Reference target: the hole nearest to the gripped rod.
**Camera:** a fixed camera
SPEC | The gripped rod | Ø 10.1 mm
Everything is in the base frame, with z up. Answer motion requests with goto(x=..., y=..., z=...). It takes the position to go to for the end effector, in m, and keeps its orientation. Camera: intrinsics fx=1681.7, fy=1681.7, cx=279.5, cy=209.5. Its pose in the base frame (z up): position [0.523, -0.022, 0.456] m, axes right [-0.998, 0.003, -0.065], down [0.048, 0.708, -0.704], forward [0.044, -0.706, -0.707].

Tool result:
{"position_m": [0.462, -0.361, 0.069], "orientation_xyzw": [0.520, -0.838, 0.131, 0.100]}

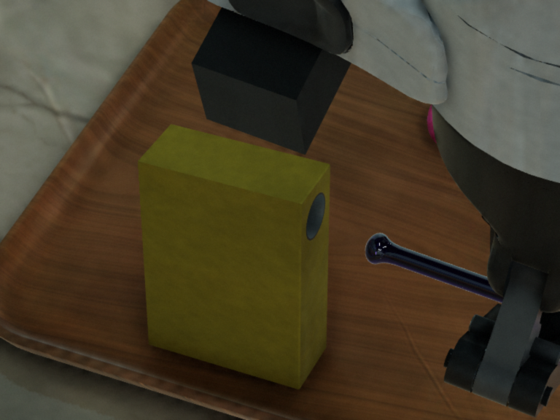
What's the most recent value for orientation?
[0.520, -0.838, 0.131, 0.100]
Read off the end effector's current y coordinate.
-0.361
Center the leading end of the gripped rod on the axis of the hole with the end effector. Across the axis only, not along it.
goto(x=0.460, y=-0.366, z=0.070)
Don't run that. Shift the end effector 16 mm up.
goto(x=0.462, y=-0.361, z=0.085)
